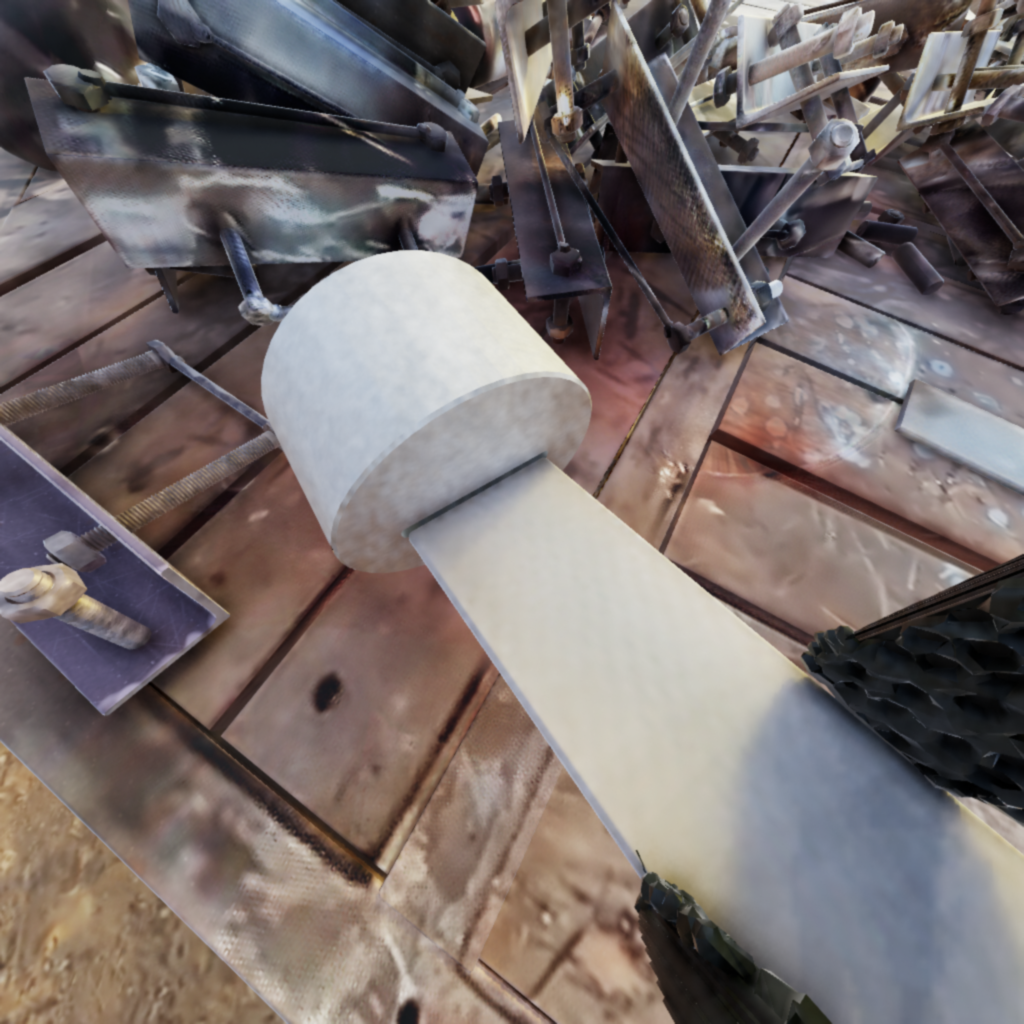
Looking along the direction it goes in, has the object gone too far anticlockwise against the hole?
No
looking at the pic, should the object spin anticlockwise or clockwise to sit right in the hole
anticlockwise
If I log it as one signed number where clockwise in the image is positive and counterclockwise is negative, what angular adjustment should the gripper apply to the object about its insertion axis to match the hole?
-5°
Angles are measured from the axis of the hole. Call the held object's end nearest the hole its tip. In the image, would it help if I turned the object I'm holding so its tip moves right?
Yes
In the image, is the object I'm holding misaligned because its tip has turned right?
No
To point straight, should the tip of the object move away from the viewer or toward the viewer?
toward
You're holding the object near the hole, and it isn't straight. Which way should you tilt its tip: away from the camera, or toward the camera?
toward
